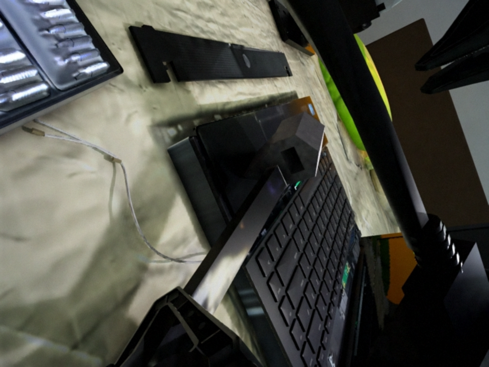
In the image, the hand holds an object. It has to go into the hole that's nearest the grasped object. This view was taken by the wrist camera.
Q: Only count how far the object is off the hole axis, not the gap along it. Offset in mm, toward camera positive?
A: -11 mm
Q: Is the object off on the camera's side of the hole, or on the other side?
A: the other side
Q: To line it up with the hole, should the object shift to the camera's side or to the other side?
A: the camera's side
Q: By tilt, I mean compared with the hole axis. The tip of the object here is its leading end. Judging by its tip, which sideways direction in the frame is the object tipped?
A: Right
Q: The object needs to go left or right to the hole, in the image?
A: Right
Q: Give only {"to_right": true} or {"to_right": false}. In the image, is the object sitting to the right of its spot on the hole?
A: {"to_right": false}
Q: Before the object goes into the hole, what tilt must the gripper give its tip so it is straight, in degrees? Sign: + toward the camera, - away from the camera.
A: -9.0°
